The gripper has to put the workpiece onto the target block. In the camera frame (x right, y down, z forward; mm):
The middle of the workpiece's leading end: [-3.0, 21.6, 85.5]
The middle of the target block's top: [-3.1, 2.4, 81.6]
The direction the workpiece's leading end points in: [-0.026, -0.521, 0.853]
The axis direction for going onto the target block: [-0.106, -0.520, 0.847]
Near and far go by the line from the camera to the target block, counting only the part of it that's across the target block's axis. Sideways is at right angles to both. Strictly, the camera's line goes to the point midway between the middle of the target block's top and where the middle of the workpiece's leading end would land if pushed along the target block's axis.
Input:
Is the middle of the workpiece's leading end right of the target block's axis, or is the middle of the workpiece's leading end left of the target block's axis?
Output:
left
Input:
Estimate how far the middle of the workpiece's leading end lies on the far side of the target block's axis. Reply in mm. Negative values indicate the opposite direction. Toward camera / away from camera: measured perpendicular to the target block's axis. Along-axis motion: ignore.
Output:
18.3
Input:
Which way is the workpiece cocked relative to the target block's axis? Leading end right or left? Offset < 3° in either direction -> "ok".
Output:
right
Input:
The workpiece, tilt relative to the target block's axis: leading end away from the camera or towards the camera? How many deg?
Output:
0.5° away
